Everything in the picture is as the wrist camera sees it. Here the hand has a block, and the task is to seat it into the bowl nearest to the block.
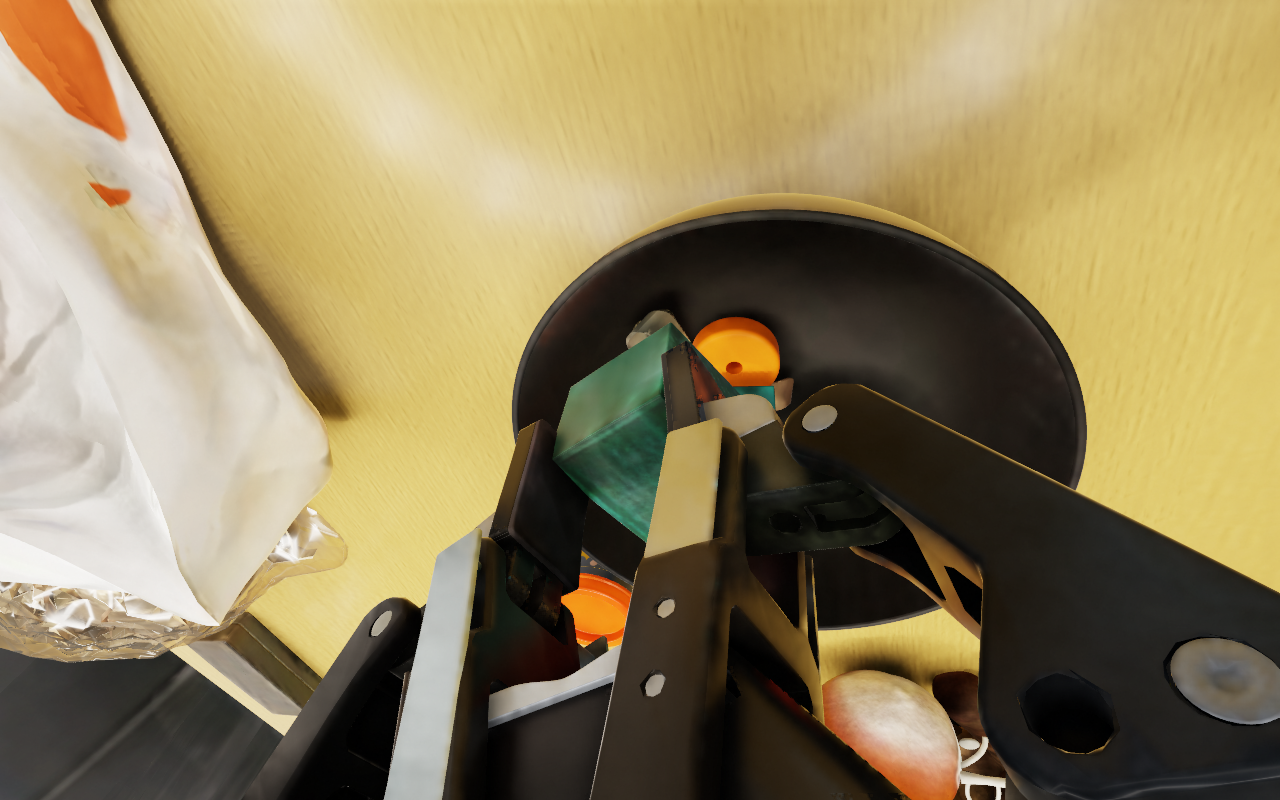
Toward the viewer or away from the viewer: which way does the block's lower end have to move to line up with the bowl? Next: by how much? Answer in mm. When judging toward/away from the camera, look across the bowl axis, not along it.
Away, 33.3 mm
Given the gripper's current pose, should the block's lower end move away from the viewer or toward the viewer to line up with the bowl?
Away
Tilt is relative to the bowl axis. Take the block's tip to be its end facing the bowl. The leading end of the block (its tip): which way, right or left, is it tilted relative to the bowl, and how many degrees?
Left, 7.2°
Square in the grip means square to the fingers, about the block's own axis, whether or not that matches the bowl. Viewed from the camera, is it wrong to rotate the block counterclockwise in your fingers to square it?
Yes
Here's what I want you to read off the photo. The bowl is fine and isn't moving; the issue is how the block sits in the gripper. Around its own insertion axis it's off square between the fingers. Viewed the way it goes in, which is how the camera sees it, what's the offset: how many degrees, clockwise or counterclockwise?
8.8 degrees counterclockwise
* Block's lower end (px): [664, 399]
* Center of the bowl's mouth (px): [765, 476]
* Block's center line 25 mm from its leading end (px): [659, 464]
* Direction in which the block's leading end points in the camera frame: [0.08, -0.63, 0.78]
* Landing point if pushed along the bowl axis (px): [670, 377]
